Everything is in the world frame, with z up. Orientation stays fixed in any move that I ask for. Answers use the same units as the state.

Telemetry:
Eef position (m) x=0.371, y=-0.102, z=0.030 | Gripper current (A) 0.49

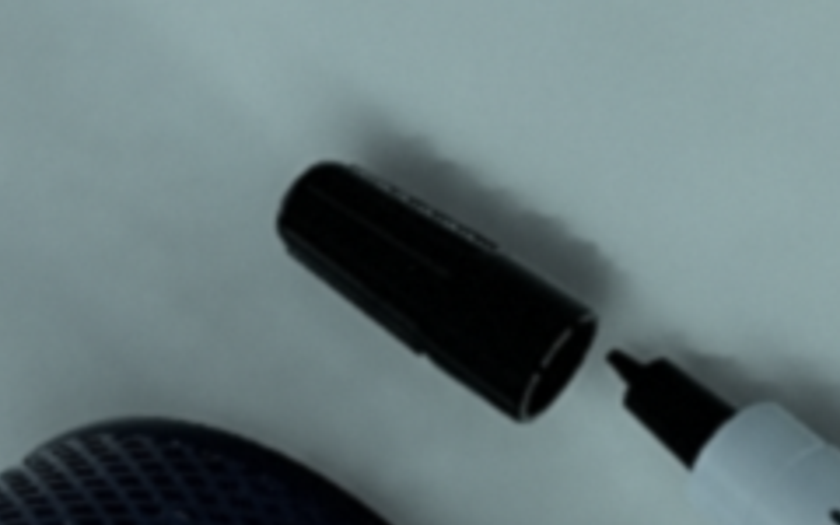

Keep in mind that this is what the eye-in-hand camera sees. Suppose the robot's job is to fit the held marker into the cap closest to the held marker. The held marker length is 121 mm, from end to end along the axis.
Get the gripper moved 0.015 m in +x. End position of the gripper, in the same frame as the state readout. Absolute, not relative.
x=0.386, y=-0.102, z=0.030
